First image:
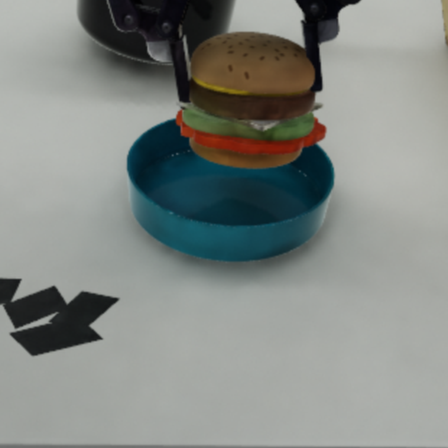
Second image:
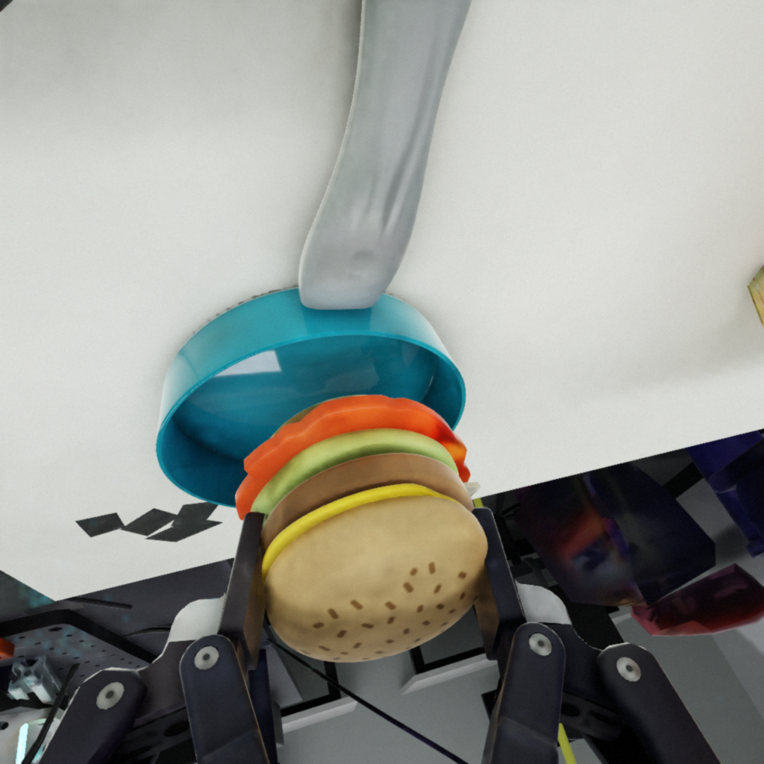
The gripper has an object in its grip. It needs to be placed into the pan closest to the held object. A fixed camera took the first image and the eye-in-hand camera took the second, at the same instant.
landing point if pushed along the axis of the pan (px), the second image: (338, 433)
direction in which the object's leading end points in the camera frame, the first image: [-0.12, 0.94, 0.32]
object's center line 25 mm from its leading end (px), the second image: (359, 509)
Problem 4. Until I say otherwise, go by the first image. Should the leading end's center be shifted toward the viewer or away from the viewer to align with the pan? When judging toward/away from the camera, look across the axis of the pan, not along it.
toward
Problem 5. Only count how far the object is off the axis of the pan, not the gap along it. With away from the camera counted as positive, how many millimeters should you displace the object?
-2.3 mm
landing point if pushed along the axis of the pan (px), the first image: (243, 163)
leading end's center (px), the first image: (245, 150)
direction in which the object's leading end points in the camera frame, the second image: [-0.26, -0.63, 0.73]
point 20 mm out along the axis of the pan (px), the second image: (333, 487)
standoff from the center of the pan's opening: 8.8 mm
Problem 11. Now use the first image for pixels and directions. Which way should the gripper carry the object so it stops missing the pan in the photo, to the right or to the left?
It should carry it to the left.
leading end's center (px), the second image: (343, 453)
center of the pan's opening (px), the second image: (323, 439)
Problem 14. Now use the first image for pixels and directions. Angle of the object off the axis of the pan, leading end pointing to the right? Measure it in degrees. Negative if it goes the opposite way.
1
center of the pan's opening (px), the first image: (232, 165)
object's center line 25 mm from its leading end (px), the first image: (248, 107)
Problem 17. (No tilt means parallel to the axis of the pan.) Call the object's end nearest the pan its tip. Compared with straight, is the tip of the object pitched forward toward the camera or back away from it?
The tip is pitched forward toward the camera.
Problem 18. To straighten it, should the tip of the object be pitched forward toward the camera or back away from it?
The tip should be pitched back away from the camera.
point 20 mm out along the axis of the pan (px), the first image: (235, 134)
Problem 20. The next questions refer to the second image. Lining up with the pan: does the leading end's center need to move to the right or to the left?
left
